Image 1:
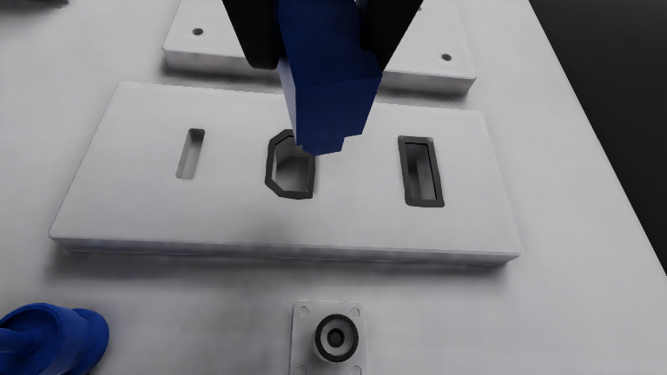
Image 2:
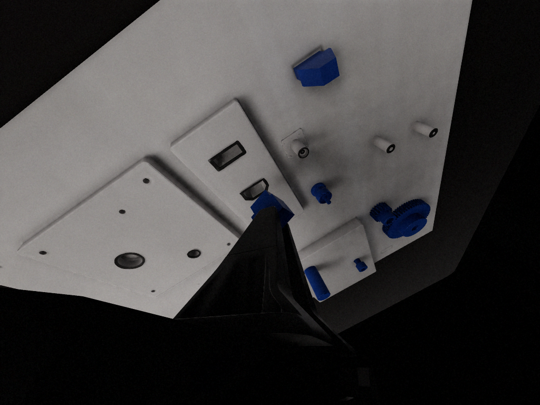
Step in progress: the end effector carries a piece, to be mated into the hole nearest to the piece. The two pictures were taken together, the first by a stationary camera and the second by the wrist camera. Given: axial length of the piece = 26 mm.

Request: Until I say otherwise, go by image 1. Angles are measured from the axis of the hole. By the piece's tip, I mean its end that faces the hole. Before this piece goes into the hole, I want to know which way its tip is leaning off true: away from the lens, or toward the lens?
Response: Away from the lens
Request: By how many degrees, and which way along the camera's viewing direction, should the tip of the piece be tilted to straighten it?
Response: 8° toward the camera
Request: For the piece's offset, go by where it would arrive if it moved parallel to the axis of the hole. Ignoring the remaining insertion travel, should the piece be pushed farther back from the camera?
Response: Yes.
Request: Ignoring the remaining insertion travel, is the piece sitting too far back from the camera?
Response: No.
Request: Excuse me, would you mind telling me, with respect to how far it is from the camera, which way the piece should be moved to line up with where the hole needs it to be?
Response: Farther from the camera
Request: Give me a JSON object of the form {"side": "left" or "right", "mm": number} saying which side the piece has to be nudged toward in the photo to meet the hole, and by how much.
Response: {"side": "left", "mm": 5}
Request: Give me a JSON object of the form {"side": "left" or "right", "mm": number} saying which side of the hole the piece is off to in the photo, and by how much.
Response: {"side": "right", "mm": 5}
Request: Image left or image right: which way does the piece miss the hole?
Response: Image right
